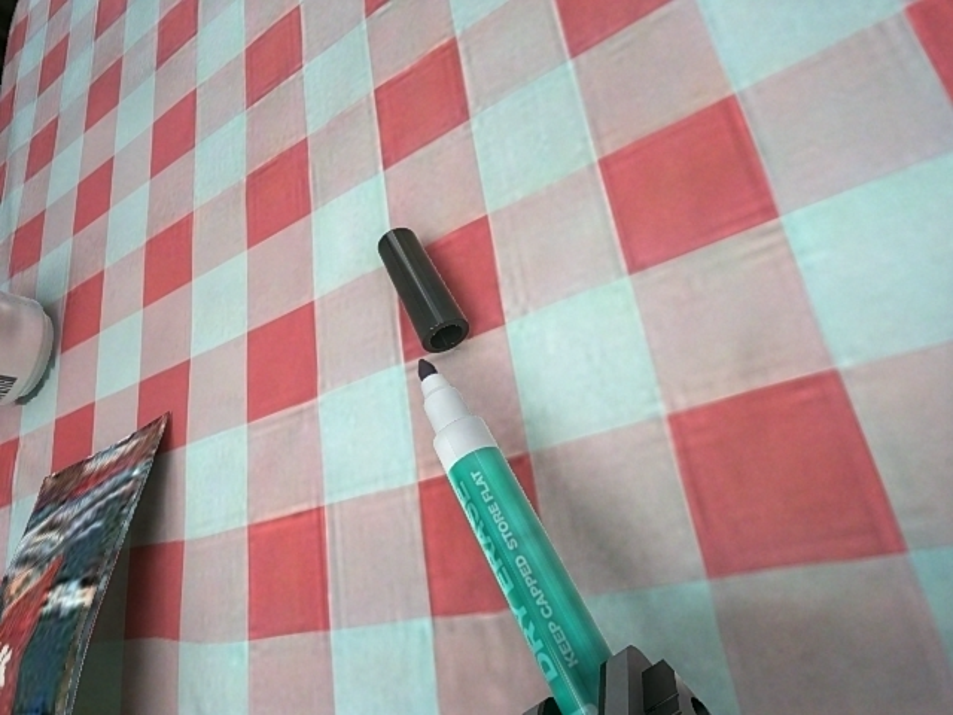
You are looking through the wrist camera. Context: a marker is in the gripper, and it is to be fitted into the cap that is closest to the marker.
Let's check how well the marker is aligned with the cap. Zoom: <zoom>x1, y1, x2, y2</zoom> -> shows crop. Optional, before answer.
<zoom>290, 260, 500, 470</zoom>
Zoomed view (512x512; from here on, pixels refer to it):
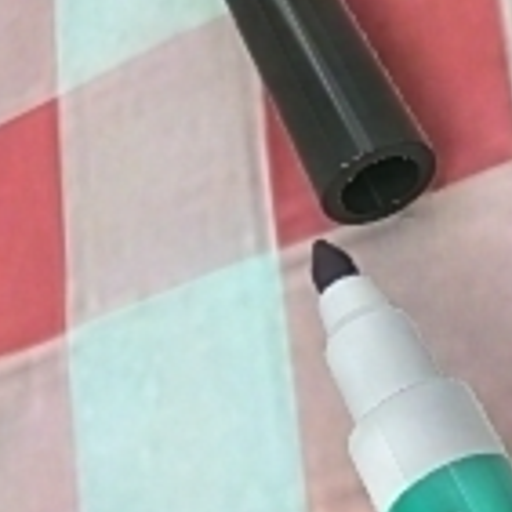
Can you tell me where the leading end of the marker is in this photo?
(318, 242)
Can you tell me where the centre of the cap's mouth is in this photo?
(380, 185)
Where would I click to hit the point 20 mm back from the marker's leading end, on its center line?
(386, 374)
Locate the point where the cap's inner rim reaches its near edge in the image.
(371, 164)
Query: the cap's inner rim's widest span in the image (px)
85
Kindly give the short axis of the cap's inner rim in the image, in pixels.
45
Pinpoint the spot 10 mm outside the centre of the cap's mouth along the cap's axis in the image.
(412, 245)
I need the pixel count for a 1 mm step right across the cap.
7.8
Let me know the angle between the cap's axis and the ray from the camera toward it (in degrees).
58
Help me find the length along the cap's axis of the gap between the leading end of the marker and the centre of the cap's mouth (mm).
11.5
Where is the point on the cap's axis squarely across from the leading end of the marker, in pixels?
(417, 254)
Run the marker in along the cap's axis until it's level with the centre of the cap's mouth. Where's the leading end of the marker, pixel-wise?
(282, 168)
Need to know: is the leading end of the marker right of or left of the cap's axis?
left
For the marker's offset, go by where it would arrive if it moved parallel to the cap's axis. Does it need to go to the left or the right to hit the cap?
right
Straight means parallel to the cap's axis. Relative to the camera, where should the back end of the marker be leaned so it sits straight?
Away from the camera
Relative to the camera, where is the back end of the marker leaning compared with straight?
Toward the camera
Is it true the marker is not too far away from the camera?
Yes
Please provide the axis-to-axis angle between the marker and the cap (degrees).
4
